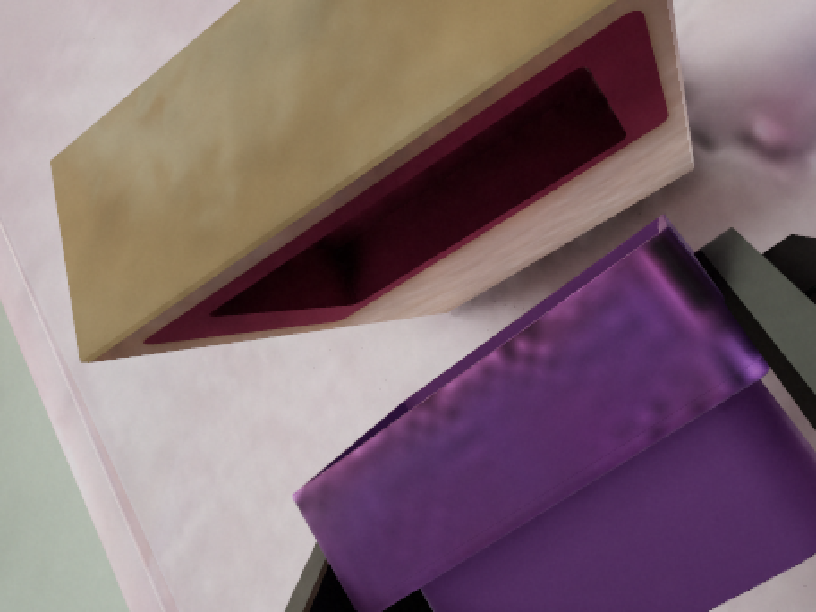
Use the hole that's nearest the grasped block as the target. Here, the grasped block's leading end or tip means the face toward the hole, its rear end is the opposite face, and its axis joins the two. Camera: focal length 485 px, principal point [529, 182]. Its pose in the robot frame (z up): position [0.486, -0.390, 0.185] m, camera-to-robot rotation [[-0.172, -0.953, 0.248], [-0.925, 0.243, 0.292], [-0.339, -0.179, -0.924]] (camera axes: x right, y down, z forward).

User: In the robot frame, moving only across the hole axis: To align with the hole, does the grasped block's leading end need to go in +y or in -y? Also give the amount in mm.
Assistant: -y, 0.8 mm

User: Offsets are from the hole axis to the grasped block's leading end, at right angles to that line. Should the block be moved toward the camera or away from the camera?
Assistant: toward the camera

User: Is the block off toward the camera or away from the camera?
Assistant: away from the camera

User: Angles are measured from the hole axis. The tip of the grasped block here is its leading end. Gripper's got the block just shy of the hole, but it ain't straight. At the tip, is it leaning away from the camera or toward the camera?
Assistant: Toward

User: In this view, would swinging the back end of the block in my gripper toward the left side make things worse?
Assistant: No

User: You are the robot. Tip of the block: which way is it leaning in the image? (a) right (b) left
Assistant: b

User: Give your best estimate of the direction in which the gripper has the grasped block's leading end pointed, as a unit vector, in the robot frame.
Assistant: [0.90, 0.40, 0.19]

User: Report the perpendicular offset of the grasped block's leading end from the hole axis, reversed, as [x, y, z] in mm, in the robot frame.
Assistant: [0.2, -0.8, 3.4]

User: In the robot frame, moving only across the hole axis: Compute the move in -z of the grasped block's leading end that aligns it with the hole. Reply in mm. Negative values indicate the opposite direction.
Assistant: -3.4

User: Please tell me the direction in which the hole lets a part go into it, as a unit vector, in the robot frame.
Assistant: [0.95, 0.30, 0.00]

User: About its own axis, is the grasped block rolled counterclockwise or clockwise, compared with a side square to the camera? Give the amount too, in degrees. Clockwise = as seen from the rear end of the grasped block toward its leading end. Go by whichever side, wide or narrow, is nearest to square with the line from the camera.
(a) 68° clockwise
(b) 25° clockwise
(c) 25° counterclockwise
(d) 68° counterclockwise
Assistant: c
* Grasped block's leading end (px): [497, 339]
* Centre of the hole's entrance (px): [438, 217]
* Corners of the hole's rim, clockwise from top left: [203, 317], [585, 62], [628, 136], [356, 305]
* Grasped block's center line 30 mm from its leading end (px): [616, 514]
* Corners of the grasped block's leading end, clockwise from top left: [285, 500], [401, 402], [663, 212], [668, 226]
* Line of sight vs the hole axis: 70°
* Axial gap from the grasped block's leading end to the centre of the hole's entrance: 21.0 mm
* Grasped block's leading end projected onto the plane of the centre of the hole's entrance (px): [445, 222]
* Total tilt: 13°
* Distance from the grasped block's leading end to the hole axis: 3.5 mm
